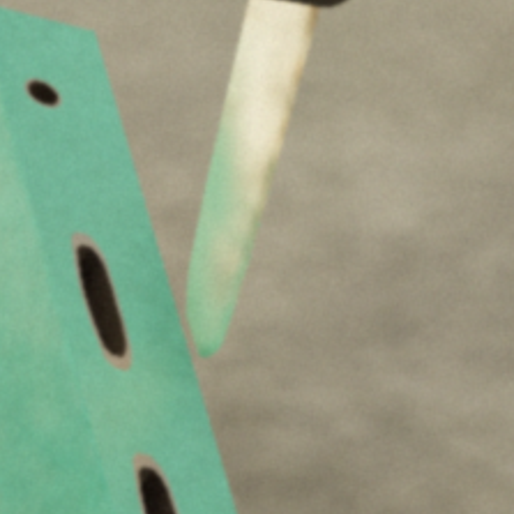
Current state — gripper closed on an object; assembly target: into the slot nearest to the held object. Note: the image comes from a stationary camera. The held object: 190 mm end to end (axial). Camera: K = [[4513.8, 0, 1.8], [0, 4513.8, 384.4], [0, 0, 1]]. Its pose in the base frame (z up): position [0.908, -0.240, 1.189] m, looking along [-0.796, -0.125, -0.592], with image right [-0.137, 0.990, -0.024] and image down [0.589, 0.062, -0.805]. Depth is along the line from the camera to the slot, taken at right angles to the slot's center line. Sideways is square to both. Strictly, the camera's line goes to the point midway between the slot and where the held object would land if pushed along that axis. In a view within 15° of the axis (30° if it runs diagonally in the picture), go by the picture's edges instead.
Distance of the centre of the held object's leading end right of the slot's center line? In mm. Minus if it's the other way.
10
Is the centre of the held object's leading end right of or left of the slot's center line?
right
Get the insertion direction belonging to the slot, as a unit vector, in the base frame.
[-0.02, -0.47, -0.88]
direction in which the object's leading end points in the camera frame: [-0.18, 0.73, 0.66]
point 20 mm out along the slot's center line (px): x=193, y=161
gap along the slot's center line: 3 mm
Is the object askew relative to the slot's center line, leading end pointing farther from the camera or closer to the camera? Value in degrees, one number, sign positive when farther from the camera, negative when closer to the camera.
6.7
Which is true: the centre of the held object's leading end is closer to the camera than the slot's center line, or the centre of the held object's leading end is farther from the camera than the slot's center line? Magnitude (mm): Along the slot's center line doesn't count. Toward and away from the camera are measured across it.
0 mm
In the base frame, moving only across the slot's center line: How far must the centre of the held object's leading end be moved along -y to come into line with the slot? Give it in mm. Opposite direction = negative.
9
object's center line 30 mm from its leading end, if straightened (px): x=341, y=127
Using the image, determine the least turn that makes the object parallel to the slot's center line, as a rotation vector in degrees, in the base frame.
[-16, -3, 2]
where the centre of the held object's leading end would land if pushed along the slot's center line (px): x=182, y=358
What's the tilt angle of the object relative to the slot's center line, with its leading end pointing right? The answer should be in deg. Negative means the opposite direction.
14.5
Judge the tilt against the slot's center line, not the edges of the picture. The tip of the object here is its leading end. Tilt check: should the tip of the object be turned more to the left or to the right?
left
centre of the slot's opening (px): x=100, y=300
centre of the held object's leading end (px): x=195, y=338
